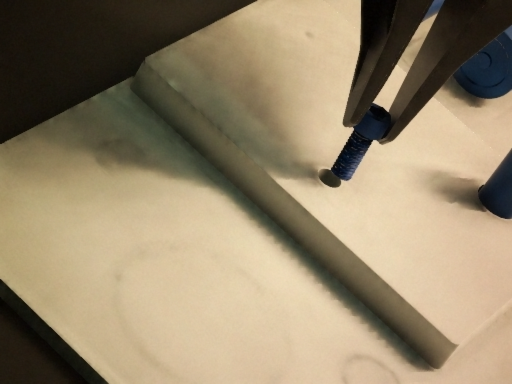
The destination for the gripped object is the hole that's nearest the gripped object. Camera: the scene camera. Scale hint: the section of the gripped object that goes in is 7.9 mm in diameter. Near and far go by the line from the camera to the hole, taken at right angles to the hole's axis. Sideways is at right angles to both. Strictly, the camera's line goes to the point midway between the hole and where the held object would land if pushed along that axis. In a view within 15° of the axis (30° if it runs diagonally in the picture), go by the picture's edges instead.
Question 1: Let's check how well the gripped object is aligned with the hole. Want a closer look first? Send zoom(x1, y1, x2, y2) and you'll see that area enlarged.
zoom(270, 90, 400, 220)
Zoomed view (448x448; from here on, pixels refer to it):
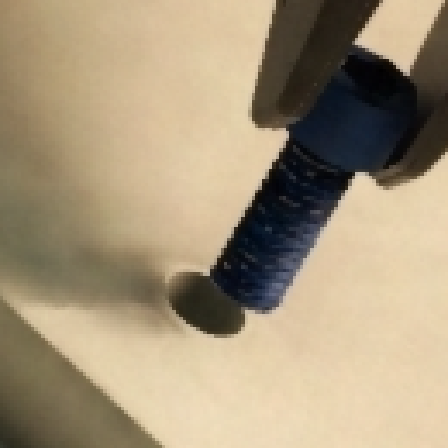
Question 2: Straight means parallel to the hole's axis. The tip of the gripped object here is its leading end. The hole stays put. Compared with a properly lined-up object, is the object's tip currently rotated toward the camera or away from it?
The tip is rotated 10° toward the camera.
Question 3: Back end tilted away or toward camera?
away
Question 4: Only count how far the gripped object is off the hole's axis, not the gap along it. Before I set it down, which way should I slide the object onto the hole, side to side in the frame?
Left
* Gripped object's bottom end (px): (242, 290)
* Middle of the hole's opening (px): (205, 303)
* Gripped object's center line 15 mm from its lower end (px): (310, 175)
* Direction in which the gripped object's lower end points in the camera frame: [-0.44, 0.77, 0.46]
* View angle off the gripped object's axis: 64°
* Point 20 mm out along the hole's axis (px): (295, 170)
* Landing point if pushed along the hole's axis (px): (228, 312)
